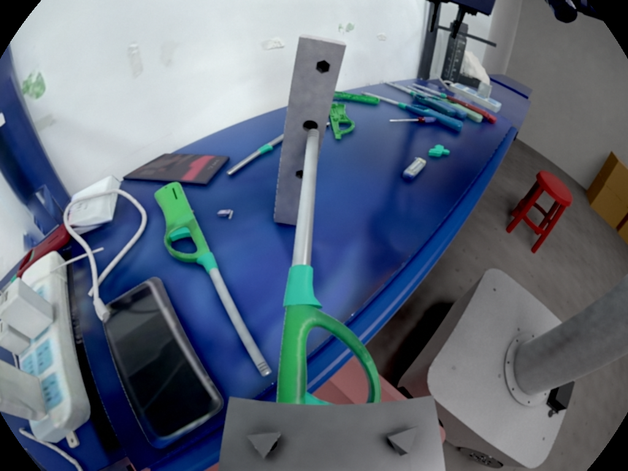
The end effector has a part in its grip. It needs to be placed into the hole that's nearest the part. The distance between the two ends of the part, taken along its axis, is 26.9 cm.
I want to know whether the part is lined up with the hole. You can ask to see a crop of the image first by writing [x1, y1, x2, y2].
[270, 100, 370, 200]
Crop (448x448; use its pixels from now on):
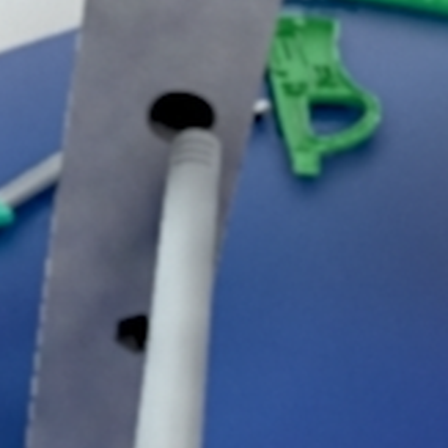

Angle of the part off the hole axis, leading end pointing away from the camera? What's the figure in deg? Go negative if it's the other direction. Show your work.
Leading end at (197, 142)
50 mm back along its center line: (187, 356)
If it were straight, that would be at (179, 310)
The difference has a component of 47.8 px further from the camera
At about 5.99 px/mm, that's 47.8 / 5.99 = 8.0 mm
Its rear end leans asin(8.0 / 50) = 9° that way, so its leading end points nearer to the camera
Answer: -9

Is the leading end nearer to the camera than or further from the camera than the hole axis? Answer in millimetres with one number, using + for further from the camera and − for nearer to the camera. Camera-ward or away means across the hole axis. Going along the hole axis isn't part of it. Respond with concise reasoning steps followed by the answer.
Leading end at (197, 142), hole at (181, 116)
Gap along the axis ≈ 6.1 mm
Pushed straight in, it lands at (198, 127)
Its miss has a component of 8.5 px further from the camera
Scale that way ≈ 5.14 px/mm
Offset = 8.5 / 5.14 = 1.7 mm
Answer: 1.7

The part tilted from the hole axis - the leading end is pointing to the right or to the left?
Left
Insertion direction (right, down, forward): [0.05, -0.77, 0.64]
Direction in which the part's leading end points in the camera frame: [0.03, -0.86, 0.51]
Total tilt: 9°
